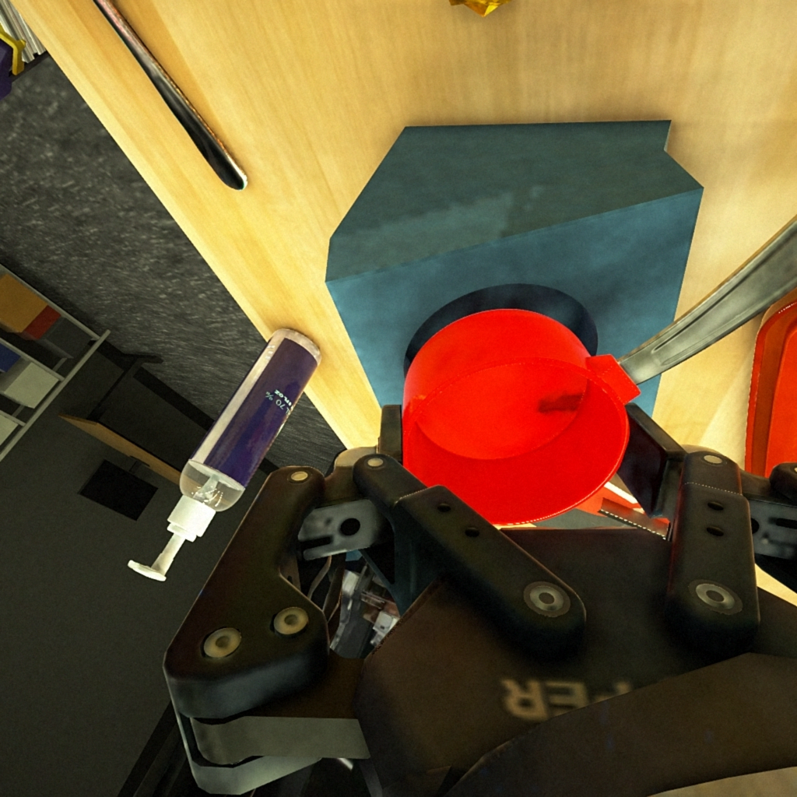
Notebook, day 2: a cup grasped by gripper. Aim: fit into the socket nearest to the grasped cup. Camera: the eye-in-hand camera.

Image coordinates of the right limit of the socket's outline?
(598, 339)

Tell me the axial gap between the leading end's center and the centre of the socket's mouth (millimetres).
9 mm

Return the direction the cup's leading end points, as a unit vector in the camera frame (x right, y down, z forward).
[0.02, -0.59, 0.81]

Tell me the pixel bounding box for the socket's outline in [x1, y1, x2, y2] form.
[403, 283, 597, 425]

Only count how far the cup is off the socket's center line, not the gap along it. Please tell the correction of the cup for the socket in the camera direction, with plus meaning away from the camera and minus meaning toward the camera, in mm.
-4 mm

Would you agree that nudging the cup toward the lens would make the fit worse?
No

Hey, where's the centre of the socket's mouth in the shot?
(498, 365)

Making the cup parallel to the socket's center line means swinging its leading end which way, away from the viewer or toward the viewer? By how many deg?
toward, 12°

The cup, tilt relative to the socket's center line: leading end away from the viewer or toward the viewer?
away

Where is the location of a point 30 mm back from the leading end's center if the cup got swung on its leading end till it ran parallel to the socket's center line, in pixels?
(511, 454)

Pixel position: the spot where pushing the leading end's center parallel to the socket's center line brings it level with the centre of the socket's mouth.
(491, 374)

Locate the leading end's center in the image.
(495, 391)

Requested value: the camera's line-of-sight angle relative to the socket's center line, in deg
46°

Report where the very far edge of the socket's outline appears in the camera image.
(512, 421)
